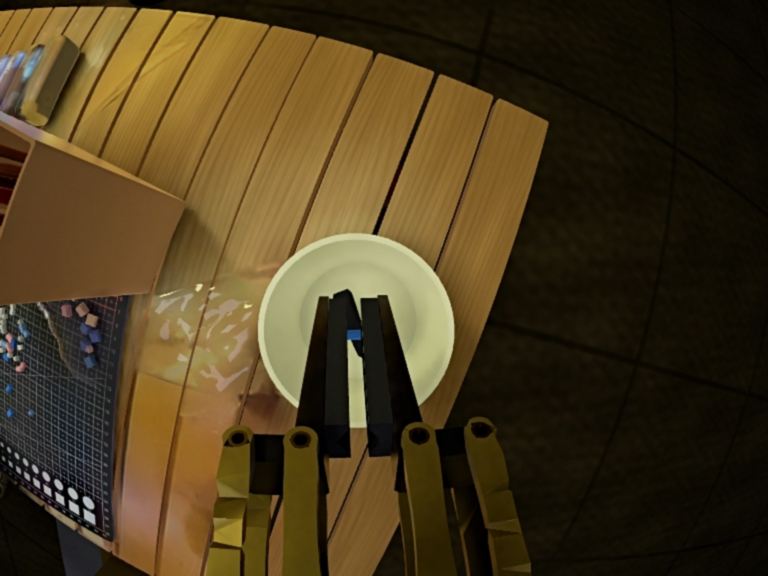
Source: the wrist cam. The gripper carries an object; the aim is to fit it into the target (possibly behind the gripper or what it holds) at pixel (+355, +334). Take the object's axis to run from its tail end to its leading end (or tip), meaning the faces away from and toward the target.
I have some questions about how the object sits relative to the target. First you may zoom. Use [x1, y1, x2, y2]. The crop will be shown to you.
[180, 120, 500, 440]
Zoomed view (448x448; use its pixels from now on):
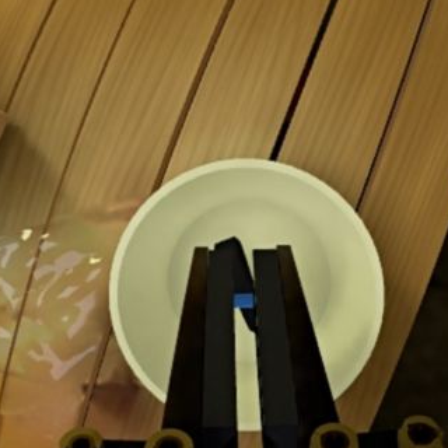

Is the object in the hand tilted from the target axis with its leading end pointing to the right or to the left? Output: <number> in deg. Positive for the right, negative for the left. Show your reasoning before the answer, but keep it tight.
Leading end at (243, 299)
10 mm back along its center line: (243, 304)
If it were straight, that would be at (242, 304)
The difference has a component of 1.2 px to the right
At about 3.15 px/mm, that's 1.2 / 3.15 = 0.4 mm
Its tail end leans asin(0.4 / 10) = 2° that way, so its leading end points to the left
=> -2

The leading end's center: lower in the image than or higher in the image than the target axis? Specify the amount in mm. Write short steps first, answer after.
Leading end at (243, 299), target at (245, 299)
Gap along the axis ≈ 3.0 mm
Pushed straight in, it lands at (243, 298)
Its miss has a component of 1.1 px toward the top of the picture
Scale that way ≈ 2.9 px/mm
Offset = 1.1 / 2.9 = 0.4 mm
=> Higher, 0.4 mm

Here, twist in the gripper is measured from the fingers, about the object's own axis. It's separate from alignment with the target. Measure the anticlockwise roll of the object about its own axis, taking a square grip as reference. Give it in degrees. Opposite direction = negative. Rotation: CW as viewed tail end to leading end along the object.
1

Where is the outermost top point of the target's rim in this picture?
(245, 167)

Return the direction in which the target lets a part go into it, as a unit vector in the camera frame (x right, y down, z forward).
[-0.05, -0.03, 1.00]

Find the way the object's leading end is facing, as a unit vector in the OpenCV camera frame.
[-0.09, -0.03, 1.00]

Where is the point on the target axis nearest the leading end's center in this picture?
(245, 300)

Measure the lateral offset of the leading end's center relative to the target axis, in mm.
0.7 mm
